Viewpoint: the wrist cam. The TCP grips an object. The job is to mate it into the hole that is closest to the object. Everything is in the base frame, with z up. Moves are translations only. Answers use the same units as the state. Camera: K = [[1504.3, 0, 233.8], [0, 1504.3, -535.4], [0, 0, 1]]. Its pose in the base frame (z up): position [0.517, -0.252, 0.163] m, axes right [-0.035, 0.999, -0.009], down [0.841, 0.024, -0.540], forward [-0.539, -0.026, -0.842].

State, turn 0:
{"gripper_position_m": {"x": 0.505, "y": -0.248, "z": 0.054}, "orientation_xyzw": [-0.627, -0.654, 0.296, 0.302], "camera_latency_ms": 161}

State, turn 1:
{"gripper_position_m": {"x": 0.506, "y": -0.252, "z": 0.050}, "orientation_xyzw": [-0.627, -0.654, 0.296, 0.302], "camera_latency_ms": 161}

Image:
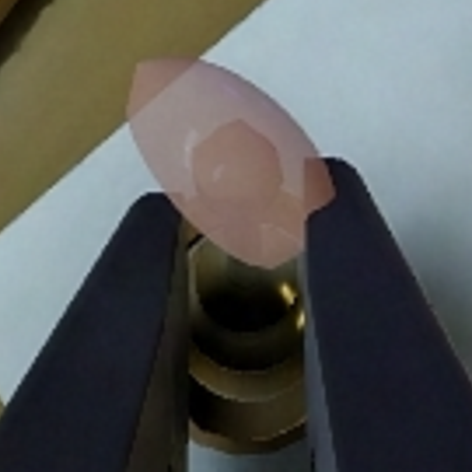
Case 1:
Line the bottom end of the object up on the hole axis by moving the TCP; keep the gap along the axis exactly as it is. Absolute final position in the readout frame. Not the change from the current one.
{"x": 0.506, "y": -0.252, "z": 0.050}
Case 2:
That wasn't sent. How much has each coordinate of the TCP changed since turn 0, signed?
{"x": 0.001, "y": -0.004, "z": -0.004}
